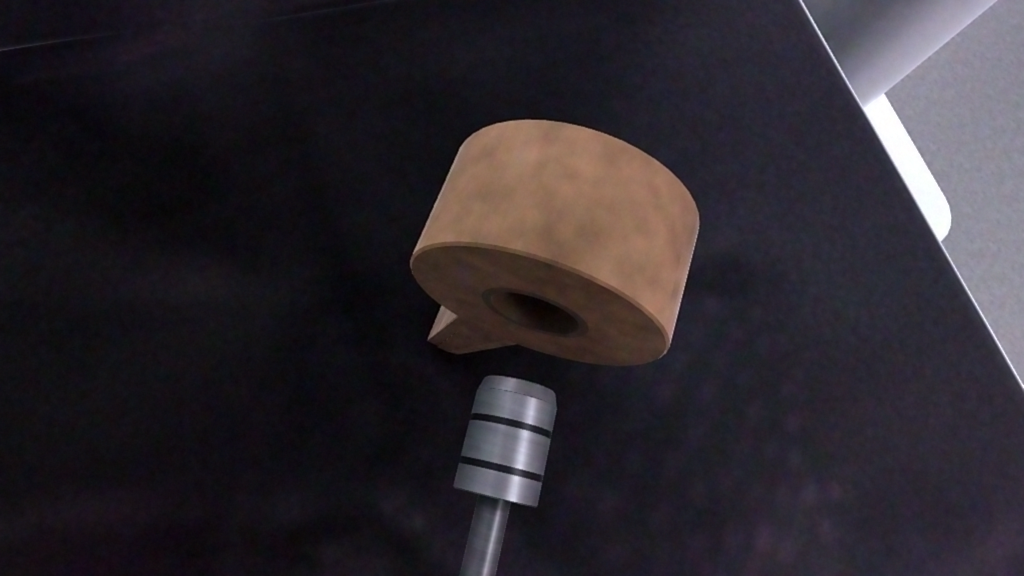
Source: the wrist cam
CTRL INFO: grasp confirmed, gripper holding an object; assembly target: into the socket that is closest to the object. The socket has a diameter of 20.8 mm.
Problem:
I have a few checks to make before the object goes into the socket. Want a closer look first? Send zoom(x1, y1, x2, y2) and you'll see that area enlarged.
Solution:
zoom(320, 186, 710, 576)
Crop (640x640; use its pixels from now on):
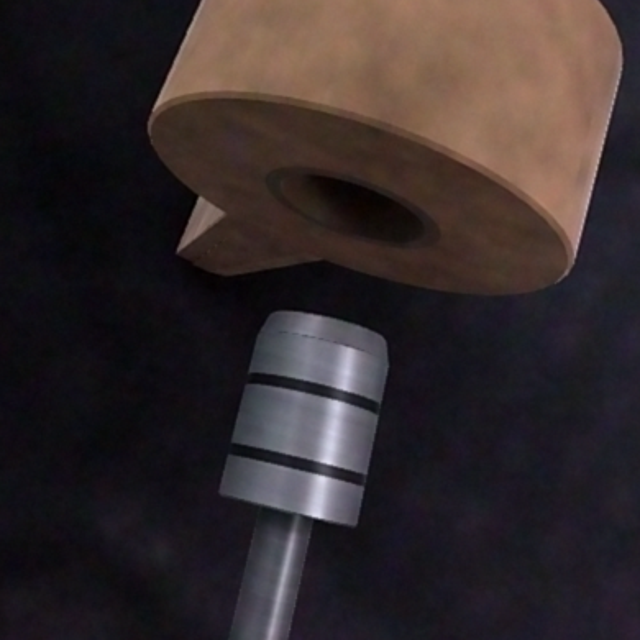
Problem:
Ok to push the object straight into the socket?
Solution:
Not yet. Tilt the object's back end 6.1° to the left, pivoting on its leading end. Shift the object 2.1 mm to the left and 5.1 mm toward the viewer. Then push it straight in.
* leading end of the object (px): x=327, y=327
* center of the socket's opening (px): x=351, y=210
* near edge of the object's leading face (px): x=332, y=317
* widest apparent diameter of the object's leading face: 125 px
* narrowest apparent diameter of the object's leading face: 21 px
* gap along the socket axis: 15.3 mm
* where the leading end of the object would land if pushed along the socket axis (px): x=362, y=225
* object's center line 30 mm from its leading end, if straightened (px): x=251, y=553
